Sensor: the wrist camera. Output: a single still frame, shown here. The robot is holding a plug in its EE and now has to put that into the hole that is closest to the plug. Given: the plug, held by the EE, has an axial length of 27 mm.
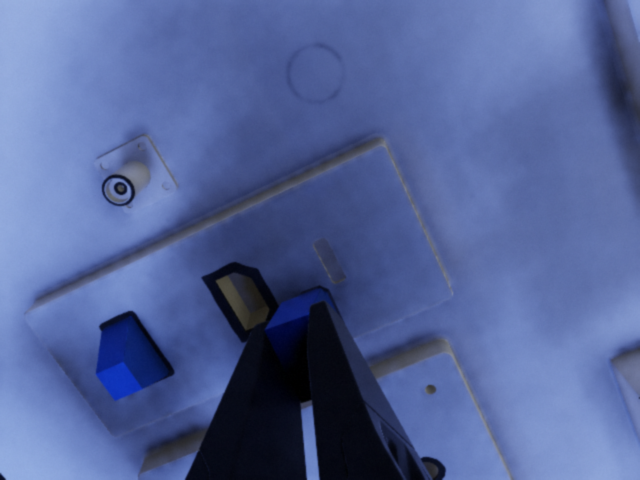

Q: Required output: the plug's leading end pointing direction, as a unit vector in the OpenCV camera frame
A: [0.20, -0.31, 0.93]

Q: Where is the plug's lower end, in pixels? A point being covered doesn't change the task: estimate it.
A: (325, 313)

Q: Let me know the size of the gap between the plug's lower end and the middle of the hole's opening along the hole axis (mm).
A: 4 mm

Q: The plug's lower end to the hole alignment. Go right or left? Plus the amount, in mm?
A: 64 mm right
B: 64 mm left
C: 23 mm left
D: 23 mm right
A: C

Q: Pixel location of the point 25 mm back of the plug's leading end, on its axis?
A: (305, 356)

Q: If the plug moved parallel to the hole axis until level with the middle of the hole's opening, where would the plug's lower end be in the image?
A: (325, 306)

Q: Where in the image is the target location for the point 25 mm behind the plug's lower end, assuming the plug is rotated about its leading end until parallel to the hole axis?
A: (324, 362)
